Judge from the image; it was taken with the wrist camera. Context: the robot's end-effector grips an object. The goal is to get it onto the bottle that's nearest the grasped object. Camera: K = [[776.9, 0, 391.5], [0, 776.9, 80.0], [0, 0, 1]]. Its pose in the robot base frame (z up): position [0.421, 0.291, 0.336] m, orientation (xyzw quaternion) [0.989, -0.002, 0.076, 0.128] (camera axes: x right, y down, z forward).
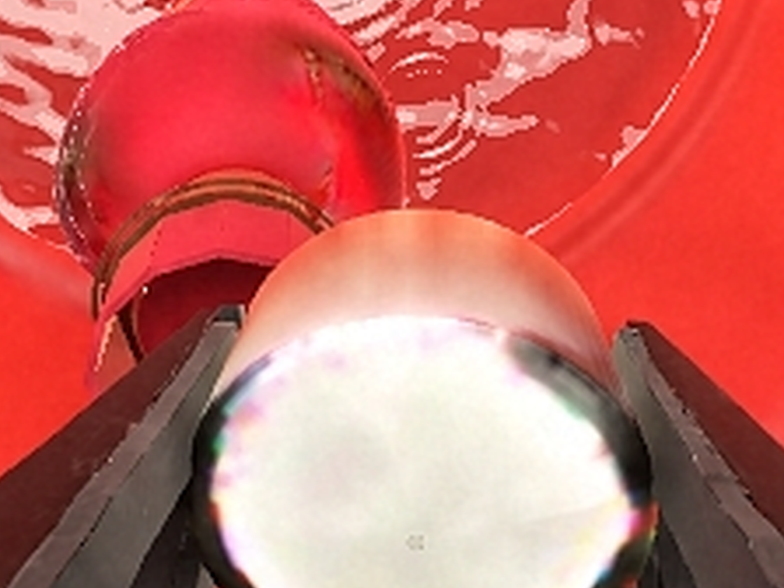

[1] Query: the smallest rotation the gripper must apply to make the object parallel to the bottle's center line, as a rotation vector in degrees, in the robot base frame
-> [-3, 12, 0]
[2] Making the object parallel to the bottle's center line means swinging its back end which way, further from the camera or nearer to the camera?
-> Nearer
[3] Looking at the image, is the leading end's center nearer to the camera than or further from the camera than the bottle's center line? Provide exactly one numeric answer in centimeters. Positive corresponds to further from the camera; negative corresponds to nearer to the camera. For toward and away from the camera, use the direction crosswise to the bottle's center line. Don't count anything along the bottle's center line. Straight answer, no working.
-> -1.10
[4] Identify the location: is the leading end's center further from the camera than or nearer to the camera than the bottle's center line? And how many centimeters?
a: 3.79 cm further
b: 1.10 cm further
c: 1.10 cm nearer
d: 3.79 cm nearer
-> c
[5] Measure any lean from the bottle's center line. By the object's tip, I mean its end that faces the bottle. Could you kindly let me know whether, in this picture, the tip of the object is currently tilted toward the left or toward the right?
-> The tip is tilted toward the right.
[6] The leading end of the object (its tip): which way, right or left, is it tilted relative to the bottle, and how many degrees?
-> Right, 12°
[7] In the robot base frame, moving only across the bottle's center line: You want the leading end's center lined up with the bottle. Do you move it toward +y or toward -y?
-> -y
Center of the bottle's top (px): (224, 371)
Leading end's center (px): (420, 370)
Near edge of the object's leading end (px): (412, 205)
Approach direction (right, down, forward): [-0.15, -0.25, 0.96]
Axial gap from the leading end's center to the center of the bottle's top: 2.14 cm
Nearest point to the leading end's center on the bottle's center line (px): (215, 476)
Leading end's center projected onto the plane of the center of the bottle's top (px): (394, 283)
